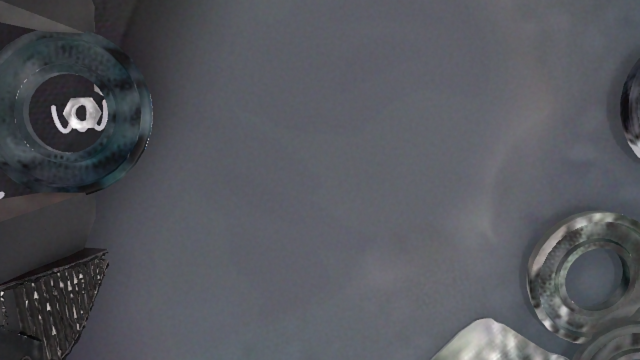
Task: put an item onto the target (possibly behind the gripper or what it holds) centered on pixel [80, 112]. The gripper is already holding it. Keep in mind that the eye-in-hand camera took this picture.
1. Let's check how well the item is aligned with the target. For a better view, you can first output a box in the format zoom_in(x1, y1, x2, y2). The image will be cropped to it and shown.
zoom_in(0, 0, 250, 250)
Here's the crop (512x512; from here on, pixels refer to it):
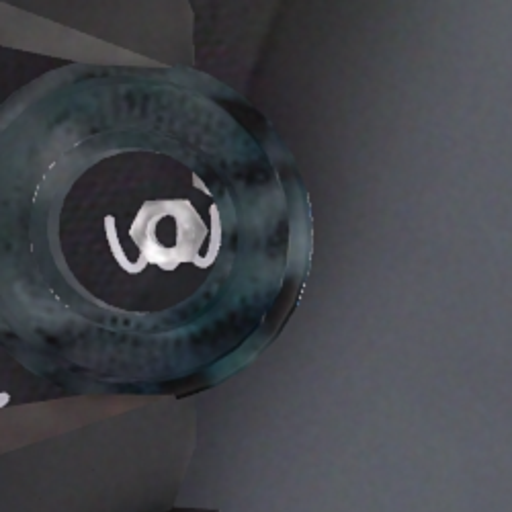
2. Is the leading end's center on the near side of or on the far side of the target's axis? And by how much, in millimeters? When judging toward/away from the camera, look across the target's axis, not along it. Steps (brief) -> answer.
Leading end at (143, 232), target at (164, 229)
Gap along the axis ≈ 3.8 mm
Pushed straight on, it lands at (151, 232)
Its miss has a component of 12.8 px to the far side
Scale that way ≈ 7.13 px/mm
Offset = 12.8 / 7.13 = 1.8 mm
Answer: 1.8 mm to the far side
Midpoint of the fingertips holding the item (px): (180, 232)
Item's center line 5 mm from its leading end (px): (134, 231)
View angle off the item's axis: 13°
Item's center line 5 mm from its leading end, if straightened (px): (133, 231)
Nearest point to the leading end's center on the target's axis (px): (156, 229)
